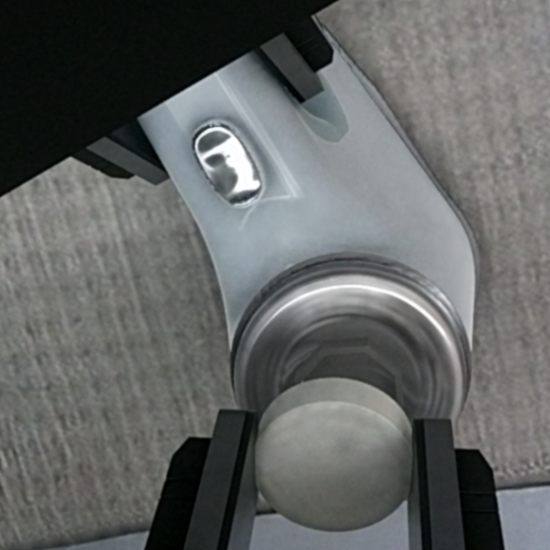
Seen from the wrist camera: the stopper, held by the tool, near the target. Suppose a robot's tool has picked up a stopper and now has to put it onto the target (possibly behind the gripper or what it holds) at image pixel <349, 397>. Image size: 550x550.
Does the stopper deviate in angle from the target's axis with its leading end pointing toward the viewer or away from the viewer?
toward

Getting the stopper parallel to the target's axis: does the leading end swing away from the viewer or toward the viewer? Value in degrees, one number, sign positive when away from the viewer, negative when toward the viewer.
11.4
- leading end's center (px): (335, 443)
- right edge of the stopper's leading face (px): (413, 448)
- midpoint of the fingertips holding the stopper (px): (333, 474)
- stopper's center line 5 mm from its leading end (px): (334, 460)
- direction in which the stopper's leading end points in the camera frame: [0.03, -0.45, 0.89]
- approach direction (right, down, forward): [0.01, -0.27, 0.96]
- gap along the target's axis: 2.25 cm
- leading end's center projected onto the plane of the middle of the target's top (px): (338, 397)
